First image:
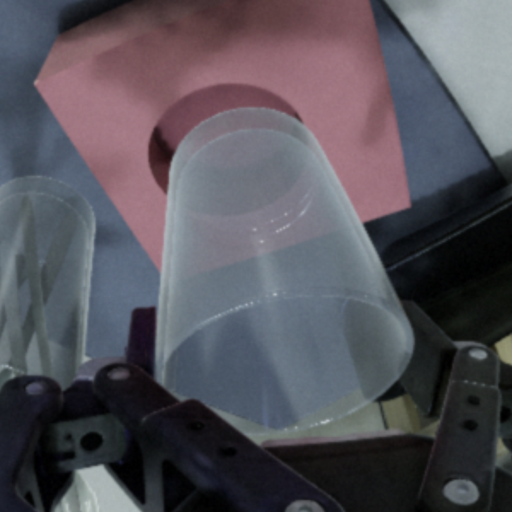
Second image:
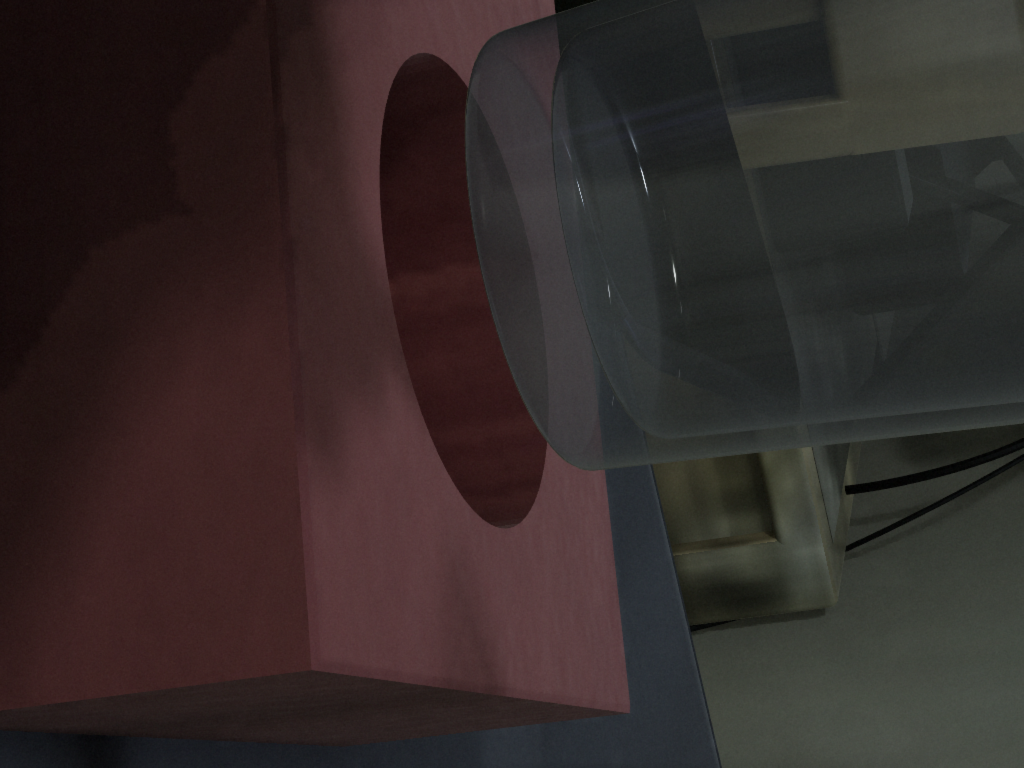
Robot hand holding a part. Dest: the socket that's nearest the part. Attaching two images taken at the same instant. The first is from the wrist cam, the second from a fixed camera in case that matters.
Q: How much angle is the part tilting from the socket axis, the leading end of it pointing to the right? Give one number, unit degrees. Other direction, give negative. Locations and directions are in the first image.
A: -1
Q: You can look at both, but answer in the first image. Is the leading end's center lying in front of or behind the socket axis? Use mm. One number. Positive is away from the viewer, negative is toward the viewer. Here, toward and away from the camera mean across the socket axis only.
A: 4.1
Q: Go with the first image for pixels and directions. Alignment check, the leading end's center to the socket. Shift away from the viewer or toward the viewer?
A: Toward
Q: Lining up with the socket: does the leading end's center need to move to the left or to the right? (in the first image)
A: Left
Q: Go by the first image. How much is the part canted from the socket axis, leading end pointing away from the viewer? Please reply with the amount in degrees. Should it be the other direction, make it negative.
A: 0
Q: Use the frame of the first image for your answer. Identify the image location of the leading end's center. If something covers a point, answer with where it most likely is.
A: [247, 172]
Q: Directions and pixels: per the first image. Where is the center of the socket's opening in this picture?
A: [229, 155]
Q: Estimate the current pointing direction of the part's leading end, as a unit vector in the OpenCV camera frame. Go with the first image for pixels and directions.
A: [-0.02, -0.67, 0.74]
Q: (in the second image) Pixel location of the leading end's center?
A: [538, 254]
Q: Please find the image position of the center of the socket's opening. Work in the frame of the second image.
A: [473, 290]
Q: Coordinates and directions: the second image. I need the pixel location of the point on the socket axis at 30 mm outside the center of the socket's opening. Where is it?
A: [676, 252]
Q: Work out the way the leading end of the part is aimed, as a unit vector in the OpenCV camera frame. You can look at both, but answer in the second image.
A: [-0.94, 0.18, 0.29]
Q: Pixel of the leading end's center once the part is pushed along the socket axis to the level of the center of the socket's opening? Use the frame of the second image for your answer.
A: [482, 265]
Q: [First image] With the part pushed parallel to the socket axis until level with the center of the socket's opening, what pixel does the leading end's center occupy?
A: [244, 160]
